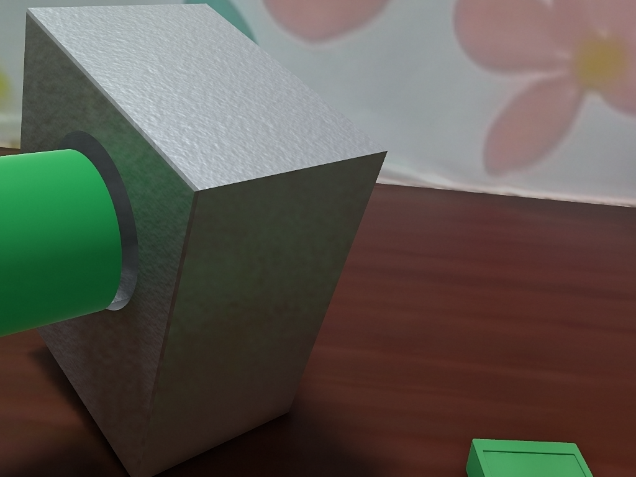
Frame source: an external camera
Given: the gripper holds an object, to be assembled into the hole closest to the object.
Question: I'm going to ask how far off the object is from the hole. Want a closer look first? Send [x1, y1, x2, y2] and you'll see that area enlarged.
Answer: [0, 0, 360, 360]
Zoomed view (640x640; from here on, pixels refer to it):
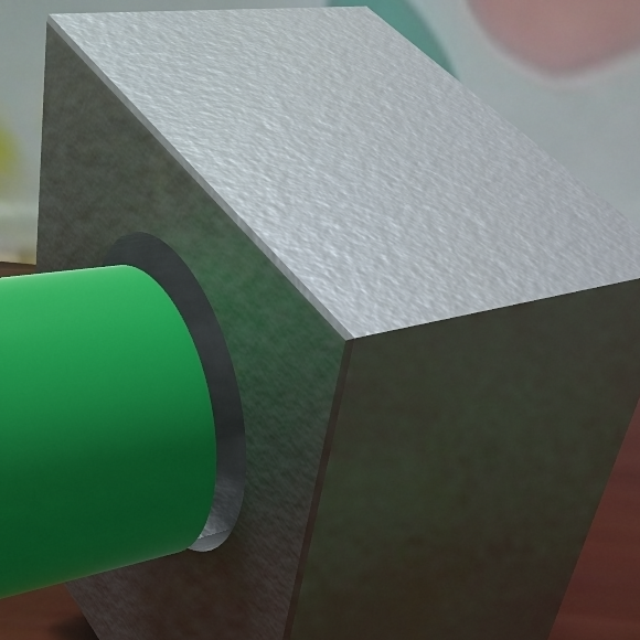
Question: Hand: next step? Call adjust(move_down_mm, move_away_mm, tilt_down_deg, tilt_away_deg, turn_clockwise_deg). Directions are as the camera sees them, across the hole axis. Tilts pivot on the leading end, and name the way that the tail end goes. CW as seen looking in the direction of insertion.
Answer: adjust(-1.7, -1.0, 2, 2, 0)
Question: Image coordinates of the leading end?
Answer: [142, 411]
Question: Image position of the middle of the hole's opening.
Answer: [164, 394]
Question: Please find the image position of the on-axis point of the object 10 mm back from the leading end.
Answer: [75, 423]
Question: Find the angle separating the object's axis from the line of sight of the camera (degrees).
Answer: 66
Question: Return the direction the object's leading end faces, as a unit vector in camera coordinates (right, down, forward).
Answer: [0.73, -0.18, 0.66]
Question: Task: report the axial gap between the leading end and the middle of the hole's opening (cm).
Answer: 0.33
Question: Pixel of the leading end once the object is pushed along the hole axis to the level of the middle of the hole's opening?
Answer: [164, 406]
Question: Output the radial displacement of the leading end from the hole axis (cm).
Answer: 0.19
